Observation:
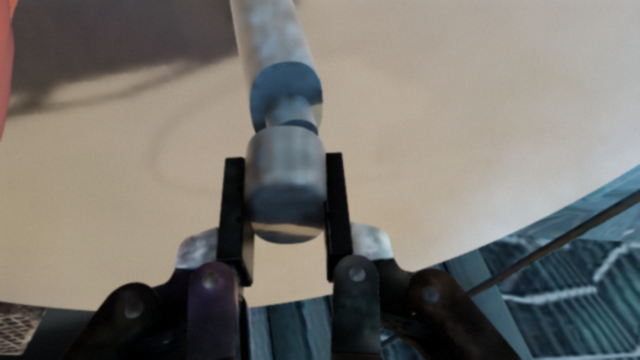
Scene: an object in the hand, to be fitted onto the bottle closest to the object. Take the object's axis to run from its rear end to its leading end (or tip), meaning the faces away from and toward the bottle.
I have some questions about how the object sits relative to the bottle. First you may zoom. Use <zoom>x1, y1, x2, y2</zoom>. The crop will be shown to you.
<zoom>200, 80, 370, 250</zoom>
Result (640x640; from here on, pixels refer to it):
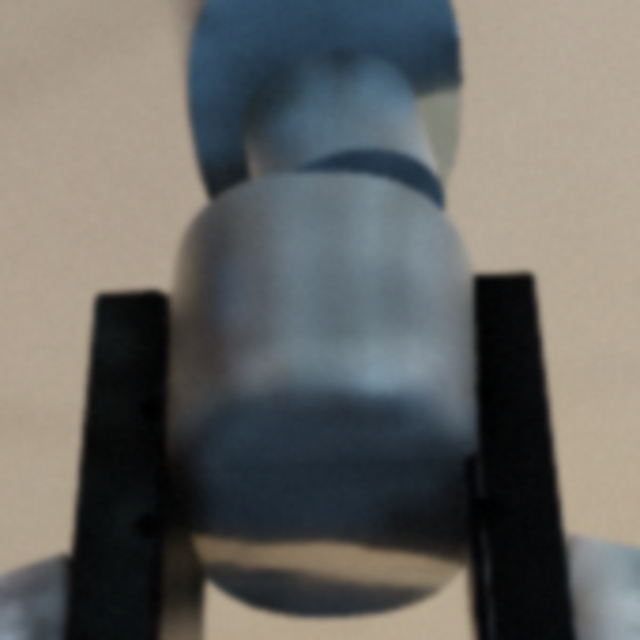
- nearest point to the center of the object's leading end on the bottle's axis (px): x=373, y=288
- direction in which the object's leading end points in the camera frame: [-0.05, -0.85, 0.53]

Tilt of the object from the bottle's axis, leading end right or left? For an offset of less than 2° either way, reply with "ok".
right

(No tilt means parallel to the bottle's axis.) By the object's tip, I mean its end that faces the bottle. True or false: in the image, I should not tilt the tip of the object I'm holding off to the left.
False

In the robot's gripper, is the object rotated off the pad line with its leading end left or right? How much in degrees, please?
0°
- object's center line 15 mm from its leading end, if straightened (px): x=358, y=454
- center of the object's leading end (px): x=328, y=326

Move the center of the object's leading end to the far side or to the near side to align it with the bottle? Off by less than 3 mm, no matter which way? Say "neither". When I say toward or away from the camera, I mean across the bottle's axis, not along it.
near side

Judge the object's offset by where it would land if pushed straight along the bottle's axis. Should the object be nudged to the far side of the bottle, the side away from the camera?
No

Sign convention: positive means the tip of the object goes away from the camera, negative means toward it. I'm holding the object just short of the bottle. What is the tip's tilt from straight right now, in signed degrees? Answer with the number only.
-4

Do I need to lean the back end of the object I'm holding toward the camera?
Yes.
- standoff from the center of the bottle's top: 9.1 mm
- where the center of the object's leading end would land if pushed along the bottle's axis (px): x=311, y=256

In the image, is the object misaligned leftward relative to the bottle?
Yes

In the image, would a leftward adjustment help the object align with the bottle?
No
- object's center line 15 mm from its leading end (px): x=329, y=465
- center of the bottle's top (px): x=354, y=218
